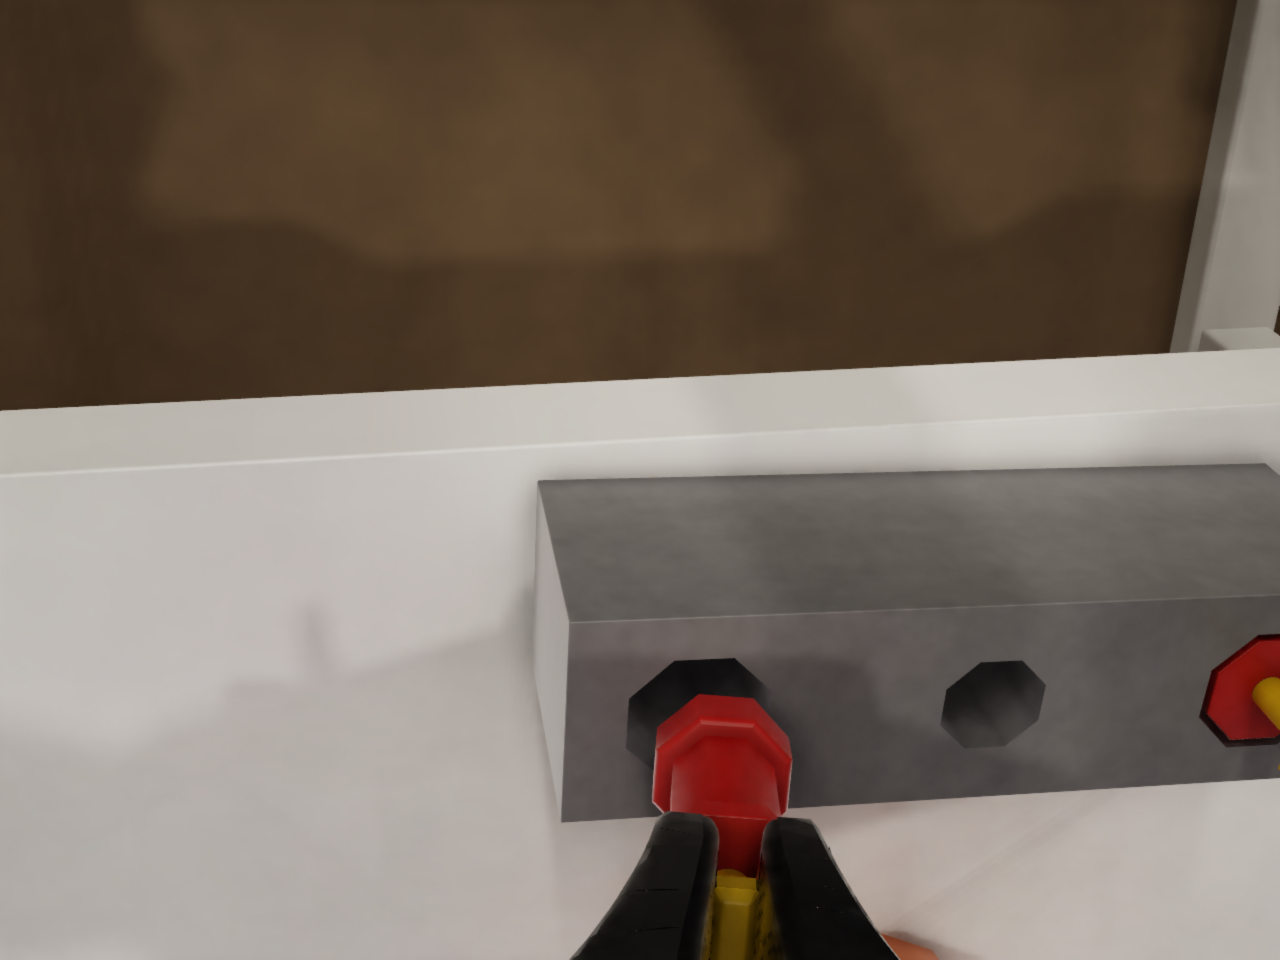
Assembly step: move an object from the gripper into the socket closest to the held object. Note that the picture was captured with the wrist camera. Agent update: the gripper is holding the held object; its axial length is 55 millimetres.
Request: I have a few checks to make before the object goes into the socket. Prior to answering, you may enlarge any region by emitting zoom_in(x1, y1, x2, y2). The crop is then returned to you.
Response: zoom_in(510, 420, 1050, 960)
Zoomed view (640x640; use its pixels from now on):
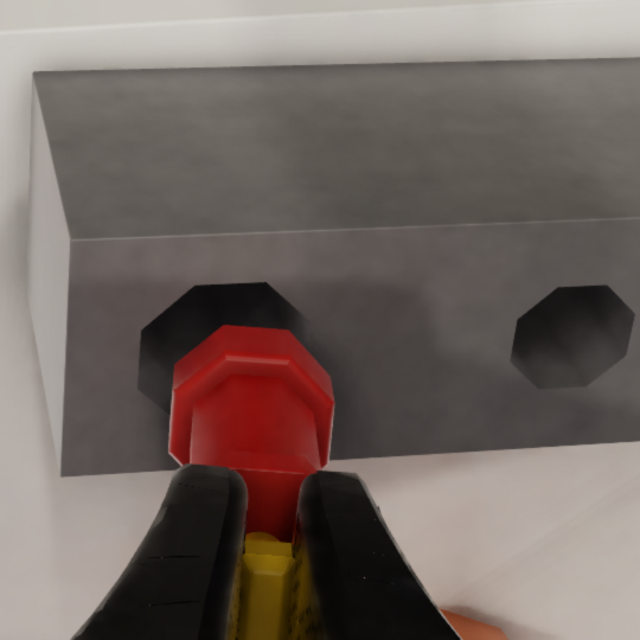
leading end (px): (249, 397)
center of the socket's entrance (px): (224, 355)
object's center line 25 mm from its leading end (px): (254, 489)
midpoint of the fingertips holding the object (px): (260, 565)
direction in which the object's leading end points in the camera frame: [0.03, -0.22, 0.97]
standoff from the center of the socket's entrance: 6.0 mm
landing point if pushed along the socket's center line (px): (239, 367)

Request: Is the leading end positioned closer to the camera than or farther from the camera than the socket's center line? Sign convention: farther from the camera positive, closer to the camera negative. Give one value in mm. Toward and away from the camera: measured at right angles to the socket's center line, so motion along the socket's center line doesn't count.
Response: 2.6

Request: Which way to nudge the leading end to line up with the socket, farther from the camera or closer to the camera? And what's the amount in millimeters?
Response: 2.6 mm closer

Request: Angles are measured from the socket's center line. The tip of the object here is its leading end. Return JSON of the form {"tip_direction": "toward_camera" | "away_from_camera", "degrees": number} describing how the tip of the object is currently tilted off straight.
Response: {"tip_direction": "away_from_camera", "degrees": 17}

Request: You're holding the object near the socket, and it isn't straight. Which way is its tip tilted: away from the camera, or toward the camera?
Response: away

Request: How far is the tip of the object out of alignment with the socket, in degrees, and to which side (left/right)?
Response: 6 degrees, right

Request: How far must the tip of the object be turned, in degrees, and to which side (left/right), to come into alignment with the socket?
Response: 6 degrees, left
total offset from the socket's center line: 2.9 mm
